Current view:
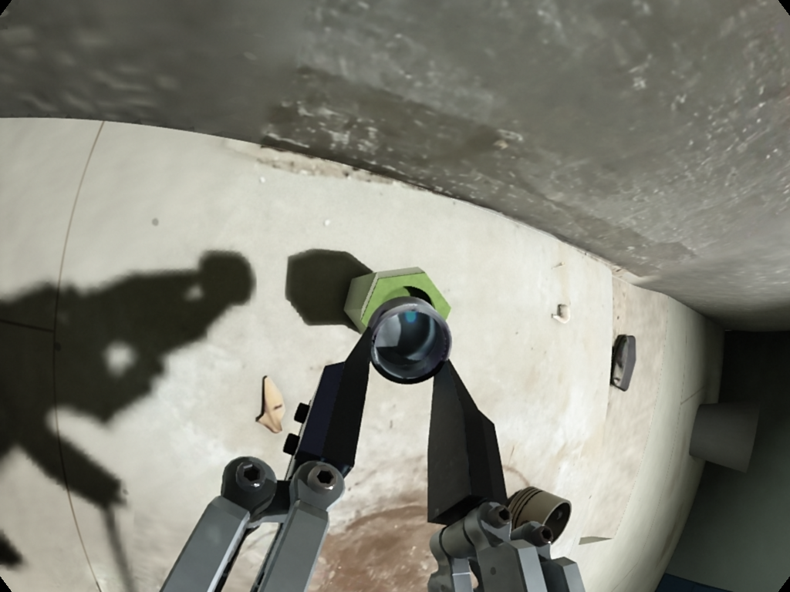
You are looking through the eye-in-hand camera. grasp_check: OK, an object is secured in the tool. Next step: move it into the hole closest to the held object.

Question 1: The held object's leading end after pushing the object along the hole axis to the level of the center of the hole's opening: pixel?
[396, 308]

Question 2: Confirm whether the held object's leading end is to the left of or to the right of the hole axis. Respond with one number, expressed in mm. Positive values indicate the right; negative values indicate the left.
-5.4

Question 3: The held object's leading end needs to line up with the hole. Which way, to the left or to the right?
right

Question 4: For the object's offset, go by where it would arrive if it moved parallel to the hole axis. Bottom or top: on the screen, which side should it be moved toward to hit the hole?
bottom

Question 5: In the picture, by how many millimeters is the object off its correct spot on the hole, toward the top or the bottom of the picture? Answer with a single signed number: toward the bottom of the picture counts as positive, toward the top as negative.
-3.8 mm

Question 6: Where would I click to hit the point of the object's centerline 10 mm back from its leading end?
[407, 341]

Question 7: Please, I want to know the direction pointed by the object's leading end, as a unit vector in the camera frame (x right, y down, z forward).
[-0.10, -0.18, 0.98]

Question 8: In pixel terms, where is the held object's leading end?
[404, 333]

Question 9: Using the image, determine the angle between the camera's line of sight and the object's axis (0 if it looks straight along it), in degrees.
18

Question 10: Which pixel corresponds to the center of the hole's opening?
[406, 314]

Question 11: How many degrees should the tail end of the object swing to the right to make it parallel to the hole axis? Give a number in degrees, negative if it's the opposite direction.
-2

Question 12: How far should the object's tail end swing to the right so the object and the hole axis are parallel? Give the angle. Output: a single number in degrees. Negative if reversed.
-2
